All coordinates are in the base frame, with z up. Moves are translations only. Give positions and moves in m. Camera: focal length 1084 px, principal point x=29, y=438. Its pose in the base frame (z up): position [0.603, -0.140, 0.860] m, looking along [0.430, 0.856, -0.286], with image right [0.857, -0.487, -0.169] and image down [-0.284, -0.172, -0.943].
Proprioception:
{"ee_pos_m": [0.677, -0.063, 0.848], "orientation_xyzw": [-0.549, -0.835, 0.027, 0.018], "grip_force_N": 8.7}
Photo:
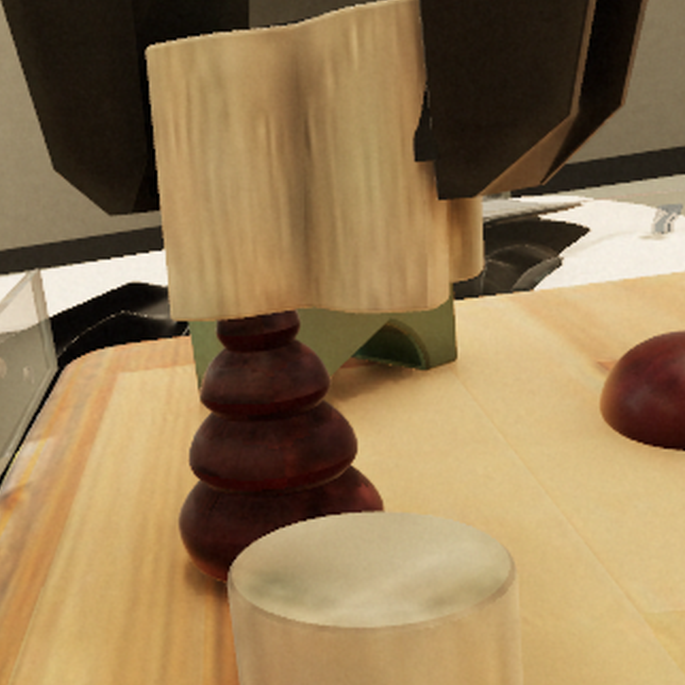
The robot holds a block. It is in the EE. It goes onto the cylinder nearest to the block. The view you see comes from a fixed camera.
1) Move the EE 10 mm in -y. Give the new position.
[0.677, -0.073, 0.848]
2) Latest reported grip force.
8.7 N
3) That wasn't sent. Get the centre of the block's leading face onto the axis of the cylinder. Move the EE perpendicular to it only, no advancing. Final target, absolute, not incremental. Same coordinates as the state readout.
[0.679, -0.063, 0.848]
